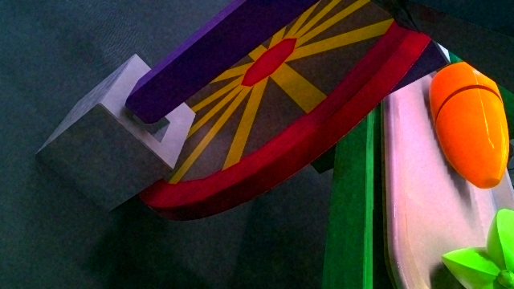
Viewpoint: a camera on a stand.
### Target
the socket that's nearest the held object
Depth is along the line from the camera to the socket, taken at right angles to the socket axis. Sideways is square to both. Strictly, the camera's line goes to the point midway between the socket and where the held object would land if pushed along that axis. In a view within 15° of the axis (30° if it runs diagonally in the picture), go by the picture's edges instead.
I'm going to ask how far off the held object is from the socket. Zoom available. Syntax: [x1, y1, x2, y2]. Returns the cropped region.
[70, 0, 240, 170]
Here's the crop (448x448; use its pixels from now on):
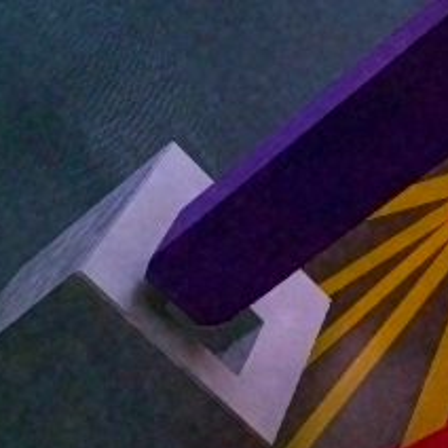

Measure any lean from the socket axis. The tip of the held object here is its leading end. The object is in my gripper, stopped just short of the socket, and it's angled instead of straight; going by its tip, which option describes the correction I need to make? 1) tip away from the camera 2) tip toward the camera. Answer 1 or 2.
2

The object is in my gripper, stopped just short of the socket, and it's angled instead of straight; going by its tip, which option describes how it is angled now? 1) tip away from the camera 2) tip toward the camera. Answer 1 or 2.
1

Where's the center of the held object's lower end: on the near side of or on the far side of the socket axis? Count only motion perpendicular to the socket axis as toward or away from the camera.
Near side

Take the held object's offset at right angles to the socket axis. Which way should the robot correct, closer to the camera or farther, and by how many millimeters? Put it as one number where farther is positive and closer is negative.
+5.6 mm
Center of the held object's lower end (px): (182, 282)
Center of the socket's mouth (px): (216, 315)
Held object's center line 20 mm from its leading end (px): (287, 199)
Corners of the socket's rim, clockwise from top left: (195, 254), (264, 322), (238, 377), (163, 307)
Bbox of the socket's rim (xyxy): [163, 254, 264, 377]
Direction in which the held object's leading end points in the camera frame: [-0.75, 0.46, 0.48]
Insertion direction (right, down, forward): [-0.76, 0.46, 0.45]
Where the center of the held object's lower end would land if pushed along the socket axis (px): (167, 294)
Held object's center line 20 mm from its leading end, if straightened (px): (291, 199)
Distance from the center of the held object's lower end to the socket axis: 8.1 mm
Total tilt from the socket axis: 2.2 deg
